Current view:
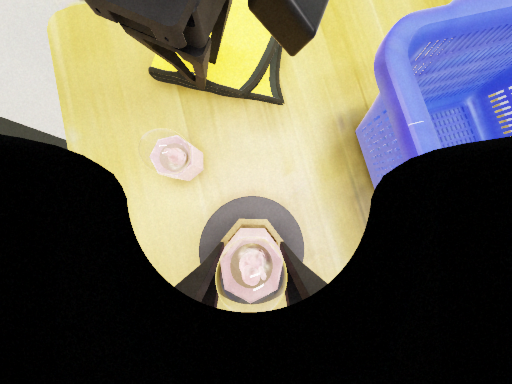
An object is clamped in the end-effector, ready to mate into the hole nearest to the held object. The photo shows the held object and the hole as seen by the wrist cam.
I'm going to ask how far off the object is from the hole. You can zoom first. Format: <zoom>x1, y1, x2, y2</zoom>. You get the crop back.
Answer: <zoom>180, 180, 330, 330</zoom>
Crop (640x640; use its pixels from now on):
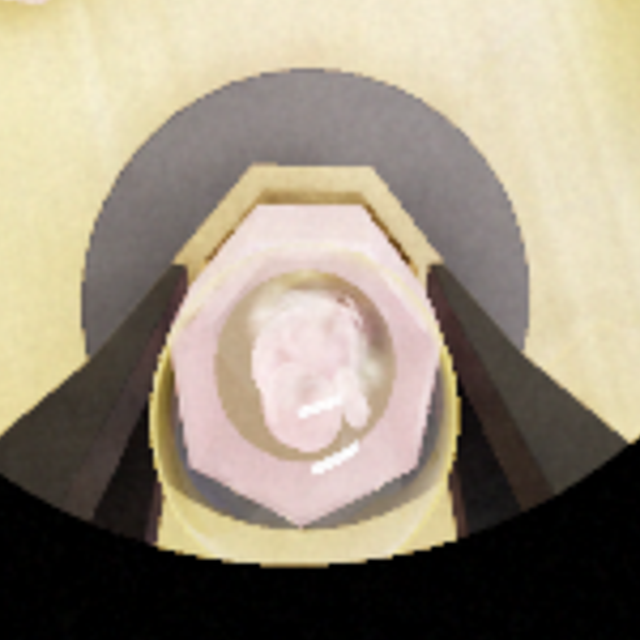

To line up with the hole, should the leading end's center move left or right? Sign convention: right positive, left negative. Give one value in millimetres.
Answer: +0.8

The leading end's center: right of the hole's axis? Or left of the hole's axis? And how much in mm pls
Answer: 0.8 mm left

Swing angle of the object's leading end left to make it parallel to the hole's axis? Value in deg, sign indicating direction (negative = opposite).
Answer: +1

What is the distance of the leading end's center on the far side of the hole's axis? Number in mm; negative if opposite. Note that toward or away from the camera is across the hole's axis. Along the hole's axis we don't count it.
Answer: +0.9

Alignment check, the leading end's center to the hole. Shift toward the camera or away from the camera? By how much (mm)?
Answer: 0.9 mm toward

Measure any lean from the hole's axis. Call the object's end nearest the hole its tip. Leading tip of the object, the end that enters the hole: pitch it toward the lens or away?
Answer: Toward the lens

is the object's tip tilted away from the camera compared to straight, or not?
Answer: yes

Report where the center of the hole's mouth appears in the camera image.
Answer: (309, 293)

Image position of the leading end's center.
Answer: (307, 316)

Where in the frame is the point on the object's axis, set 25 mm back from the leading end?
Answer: (307, 354)

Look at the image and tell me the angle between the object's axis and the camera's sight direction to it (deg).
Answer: 14

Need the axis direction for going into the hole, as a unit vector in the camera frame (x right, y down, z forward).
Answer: [-0.05, 0.09, 1.00]

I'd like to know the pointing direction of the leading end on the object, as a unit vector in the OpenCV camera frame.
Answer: [-0.03, 0.15, 0.99]

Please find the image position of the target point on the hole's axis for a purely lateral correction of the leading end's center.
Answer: (310, 312)

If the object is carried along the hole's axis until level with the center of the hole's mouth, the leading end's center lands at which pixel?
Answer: (306, 297)

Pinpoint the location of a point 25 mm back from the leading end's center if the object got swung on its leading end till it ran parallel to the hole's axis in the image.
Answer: (310, 363)

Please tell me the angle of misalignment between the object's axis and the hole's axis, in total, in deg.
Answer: 4
